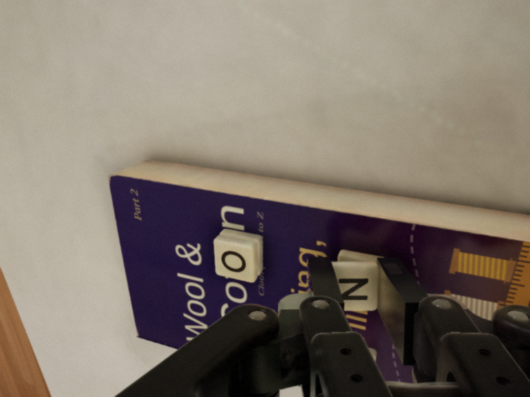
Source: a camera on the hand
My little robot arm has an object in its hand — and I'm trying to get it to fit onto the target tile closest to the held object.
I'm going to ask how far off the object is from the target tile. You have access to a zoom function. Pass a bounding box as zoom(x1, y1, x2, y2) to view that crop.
zoom(320, 220, 430, 330)
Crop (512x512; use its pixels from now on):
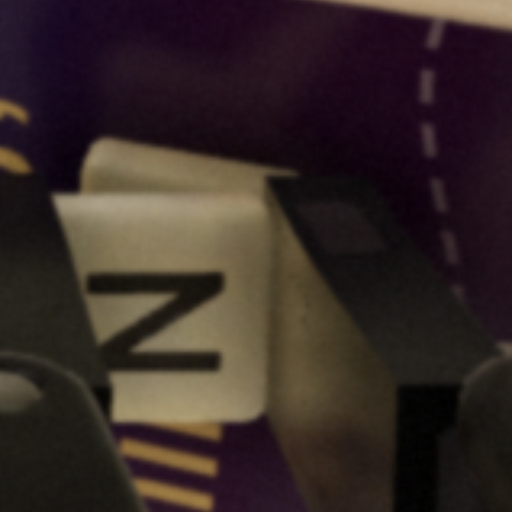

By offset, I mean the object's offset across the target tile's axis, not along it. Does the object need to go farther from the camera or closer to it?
Farther from the camera, by 0.9 mm.

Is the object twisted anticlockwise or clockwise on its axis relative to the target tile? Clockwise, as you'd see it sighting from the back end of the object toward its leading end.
anticlockwise

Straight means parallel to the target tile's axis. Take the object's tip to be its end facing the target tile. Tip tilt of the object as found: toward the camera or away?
As found, the tip is tilted 14° away from the camera.

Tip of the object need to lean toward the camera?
Yes

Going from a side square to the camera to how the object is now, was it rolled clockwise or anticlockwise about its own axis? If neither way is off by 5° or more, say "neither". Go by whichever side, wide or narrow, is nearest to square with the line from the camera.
clockwise

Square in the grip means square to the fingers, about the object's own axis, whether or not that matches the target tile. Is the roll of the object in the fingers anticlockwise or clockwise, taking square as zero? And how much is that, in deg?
1° anticlockwise

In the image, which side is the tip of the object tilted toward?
Left

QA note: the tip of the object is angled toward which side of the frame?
Left
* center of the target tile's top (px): (183, 273)
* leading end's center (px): (145, 297)
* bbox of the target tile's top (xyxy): [66, 158, 311, 386]
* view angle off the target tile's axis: 36°
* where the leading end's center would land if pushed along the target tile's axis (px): (158, 256)
